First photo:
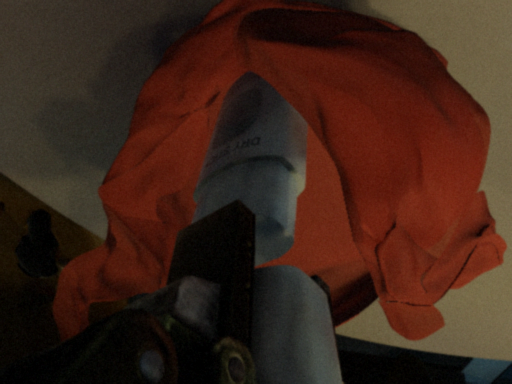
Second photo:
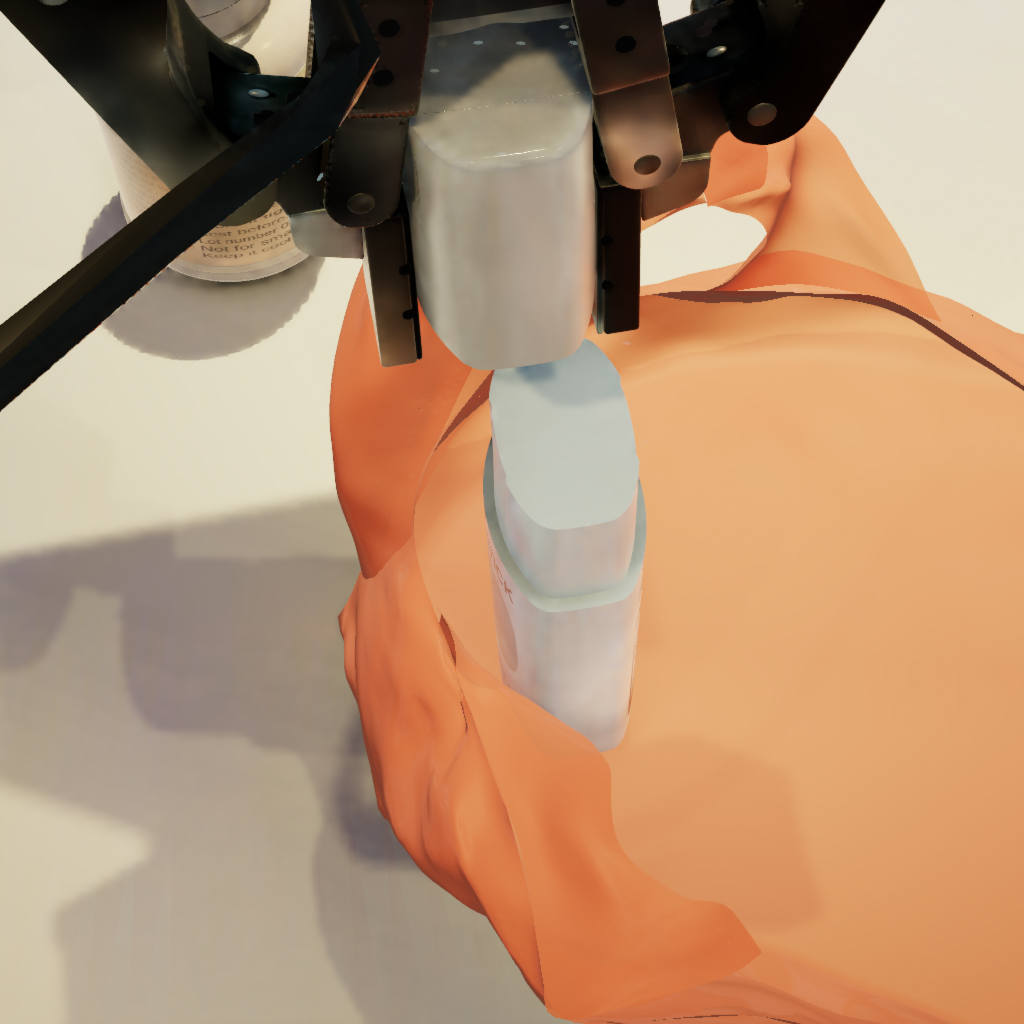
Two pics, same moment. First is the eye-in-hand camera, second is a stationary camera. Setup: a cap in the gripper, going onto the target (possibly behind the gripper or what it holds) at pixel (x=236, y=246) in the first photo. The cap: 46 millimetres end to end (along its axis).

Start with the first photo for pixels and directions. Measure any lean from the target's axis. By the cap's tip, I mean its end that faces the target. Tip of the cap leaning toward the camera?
No
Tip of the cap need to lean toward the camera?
Yes
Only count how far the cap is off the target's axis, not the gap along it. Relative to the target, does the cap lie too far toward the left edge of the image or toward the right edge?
It lies too far toward the right edge.
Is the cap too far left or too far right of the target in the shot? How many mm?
Right, 4.6 mm
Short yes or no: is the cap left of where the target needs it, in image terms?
No
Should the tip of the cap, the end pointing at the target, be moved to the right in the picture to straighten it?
Yes
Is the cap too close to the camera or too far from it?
Too close
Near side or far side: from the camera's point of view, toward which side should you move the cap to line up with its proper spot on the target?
Far side
